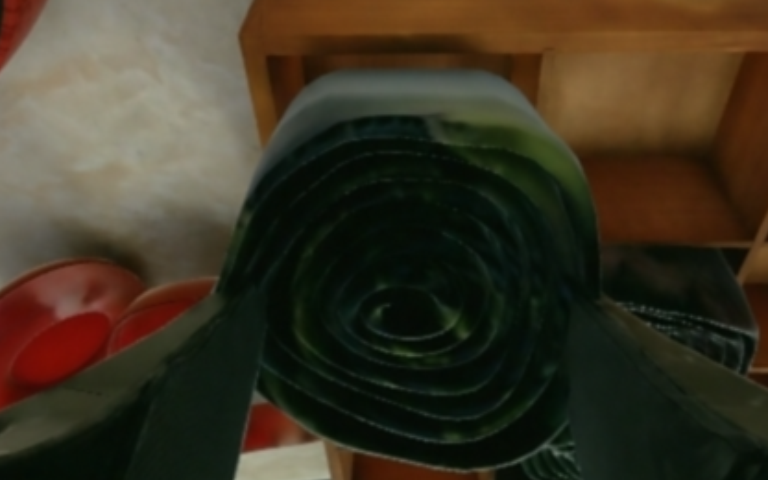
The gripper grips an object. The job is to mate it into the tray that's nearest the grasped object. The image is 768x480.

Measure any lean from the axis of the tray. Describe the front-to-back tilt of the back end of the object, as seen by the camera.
Leaning toward the camera
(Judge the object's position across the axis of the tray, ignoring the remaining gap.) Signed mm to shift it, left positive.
1.6 mm
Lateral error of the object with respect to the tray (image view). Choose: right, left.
Right
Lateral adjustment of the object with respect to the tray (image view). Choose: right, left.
Left
